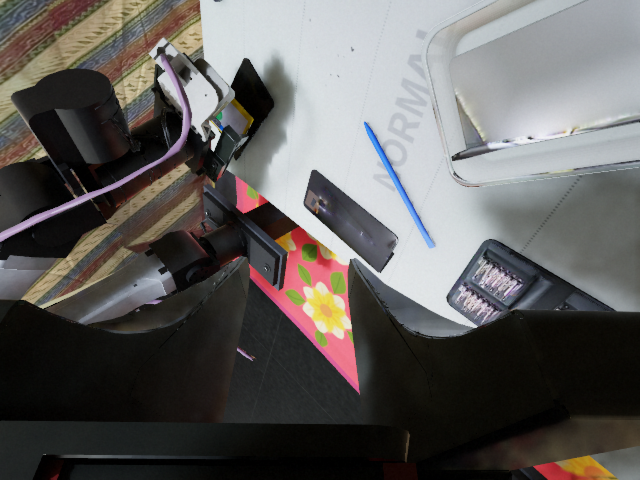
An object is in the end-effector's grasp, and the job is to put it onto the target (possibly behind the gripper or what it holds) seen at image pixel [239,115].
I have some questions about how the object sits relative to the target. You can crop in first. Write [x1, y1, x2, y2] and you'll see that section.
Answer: [140, 0, 340, 200]
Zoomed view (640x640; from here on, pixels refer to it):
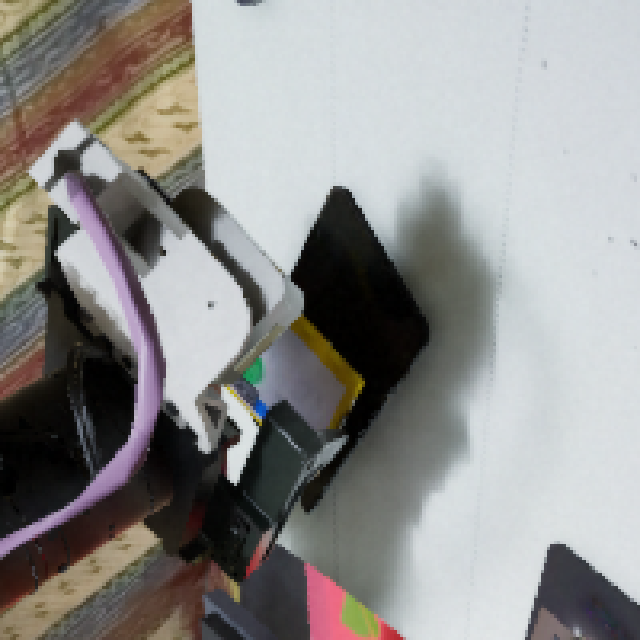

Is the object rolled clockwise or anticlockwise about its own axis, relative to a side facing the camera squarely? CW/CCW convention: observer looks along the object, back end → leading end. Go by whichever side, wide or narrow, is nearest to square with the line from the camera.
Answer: anticlockwise

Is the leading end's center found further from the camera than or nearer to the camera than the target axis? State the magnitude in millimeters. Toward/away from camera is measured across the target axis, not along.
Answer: Hard to tell from this view: somewhere between 1 mm nearer and 11 mm further. I'd look again from closer, or from another side.

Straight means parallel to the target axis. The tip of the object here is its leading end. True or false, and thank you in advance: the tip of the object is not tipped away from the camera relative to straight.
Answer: False

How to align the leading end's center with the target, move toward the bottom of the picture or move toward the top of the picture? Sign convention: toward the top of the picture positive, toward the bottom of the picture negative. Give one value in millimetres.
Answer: 0

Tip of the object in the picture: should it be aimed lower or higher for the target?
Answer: lower
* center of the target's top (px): (318, 368)
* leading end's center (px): (289, 376)
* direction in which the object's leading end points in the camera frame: [0.59, -0.63, 0.51]
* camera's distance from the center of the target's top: 54.3 cm
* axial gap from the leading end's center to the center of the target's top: 13 mm
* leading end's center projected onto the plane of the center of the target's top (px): (312, 370)
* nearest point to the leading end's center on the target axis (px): (295, 374)
